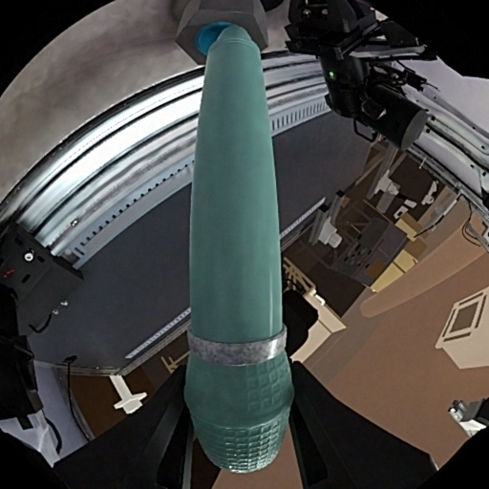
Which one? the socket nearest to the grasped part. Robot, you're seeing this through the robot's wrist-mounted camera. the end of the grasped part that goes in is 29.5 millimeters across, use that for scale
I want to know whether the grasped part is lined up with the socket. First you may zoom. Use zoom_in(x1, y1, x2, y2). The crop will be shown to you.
zoom_in(100, 0, 320, 220)
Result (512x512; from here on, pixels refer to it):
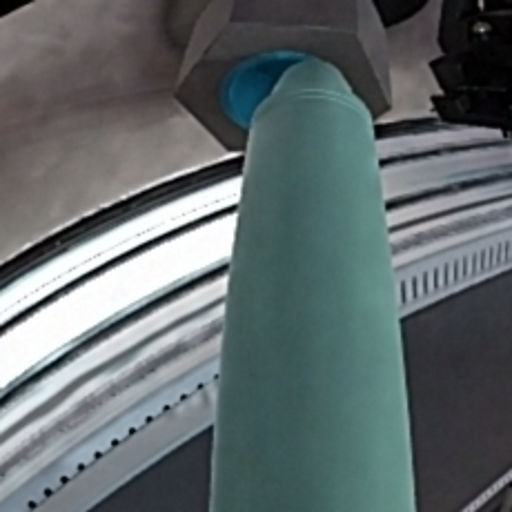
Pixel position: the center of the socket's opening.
(283, 96)
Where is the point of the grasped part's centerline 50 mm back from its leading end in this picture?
(310, 183)
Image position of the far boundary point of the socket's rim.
(281, 130)
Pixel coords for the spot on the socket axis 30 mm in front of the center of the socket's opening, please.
(277, 161)
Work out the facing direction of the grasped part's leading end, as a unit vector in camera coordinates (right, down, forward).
[-0.02, -1.00, 0.08]
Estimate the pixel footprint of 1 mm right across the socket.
3.4
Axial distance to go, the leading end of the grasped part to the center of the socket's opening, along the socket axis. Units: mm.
3.0 mm
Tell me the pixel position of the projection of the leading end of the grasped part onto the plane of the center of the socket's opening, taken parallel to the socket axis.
(312, 76)
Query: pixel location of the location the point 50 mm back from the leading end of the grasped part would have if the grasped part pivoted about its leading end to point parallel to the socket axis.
(306, 204)
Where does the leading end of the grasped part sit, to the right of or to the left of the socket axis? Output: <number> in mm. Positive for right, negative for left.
+7.8
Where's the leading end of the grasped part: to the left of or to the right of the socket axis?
right
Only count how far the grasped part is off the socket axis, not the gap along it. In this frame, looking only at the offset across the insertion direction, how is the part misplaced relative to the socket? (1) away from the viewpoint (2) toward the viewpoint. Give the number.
2
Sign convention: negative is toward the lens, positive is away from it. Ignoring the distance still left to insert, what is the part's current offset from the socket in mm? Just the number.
-9.1
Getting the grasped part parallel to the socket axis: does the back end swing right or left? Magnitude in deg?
0°
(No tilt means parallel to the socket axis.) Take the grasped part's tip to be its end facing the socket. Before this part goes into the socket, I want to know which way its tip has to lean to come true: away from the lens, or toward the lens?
Toward the lens
